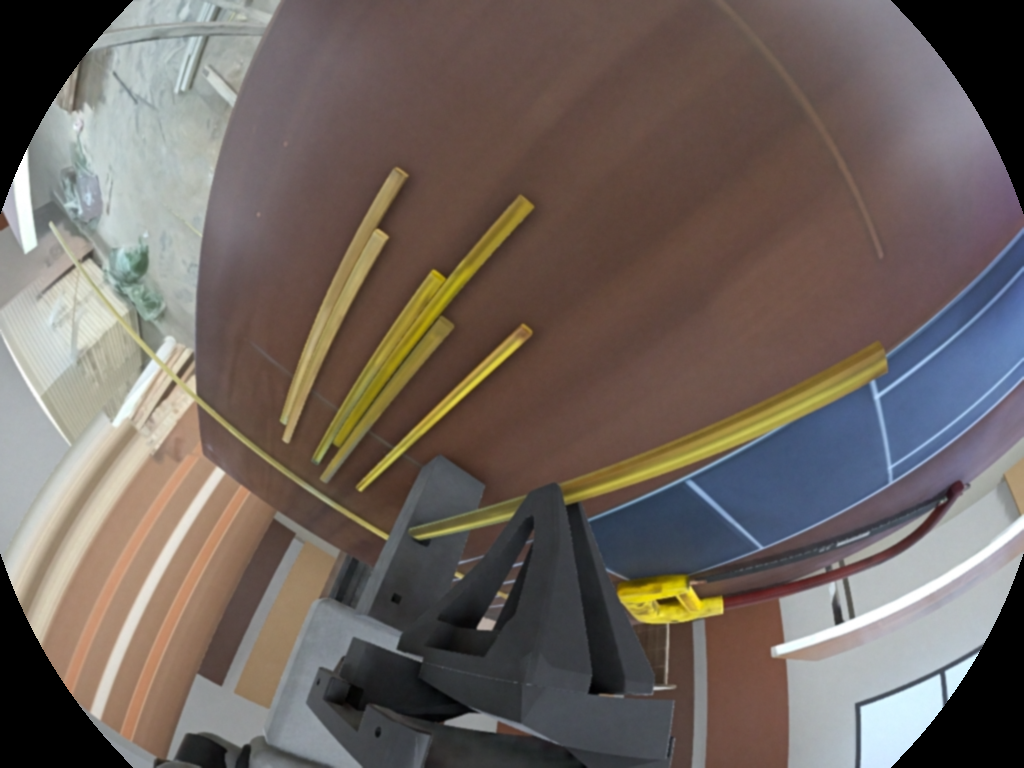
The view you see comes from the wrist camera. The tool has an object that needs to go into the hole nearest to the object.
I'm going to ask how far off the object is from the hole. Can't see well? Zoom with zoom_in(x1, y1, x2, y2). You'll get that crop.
zoom_in(360, 460, 460, 560)
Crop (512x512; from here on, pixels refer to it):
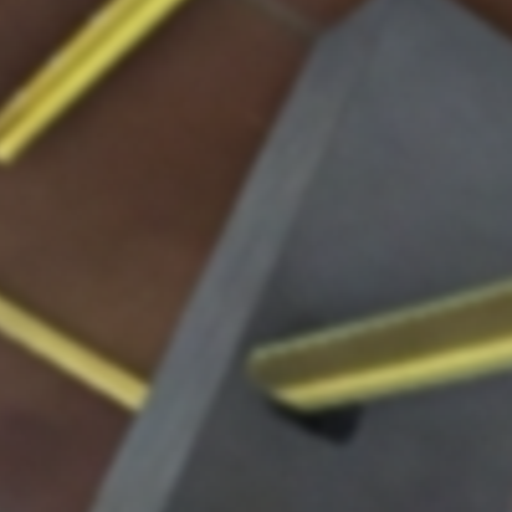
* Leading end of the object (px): (282, 379)
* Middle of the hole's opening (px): (313, 403)
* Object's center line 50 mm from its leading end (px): (501, 329)
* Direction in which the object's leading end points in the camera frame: [-0.65, 0.42, 0.63]
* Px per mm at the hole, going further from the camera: 6.8
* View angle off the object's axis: 28°
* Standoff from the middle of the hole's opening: 1.6 mm
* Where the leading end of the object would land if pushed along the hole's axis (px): (276, 382)

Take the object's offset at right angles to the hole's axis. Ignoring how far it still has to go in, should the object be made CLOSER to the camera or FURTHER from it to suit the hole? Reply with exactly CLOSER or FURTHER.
FURTHER

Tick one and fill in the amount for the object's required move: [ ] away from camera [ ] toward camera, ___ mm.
Away from camera, 3.5 mm

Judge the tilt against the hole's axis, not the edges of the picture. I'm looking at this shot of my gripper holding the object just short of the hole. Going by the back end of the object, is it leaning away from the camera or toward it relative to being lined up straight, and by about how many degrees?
Toward the camera, 2°

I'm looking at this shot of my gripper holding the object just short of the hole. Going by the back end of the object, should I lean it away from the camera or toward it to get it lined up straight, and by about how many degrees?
Away from the camera, 2°

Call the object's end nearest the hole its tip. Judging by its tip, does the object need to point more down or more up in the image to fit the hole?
down

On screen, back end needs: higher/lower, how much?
Higher, 6°
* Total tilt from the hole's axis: 6°
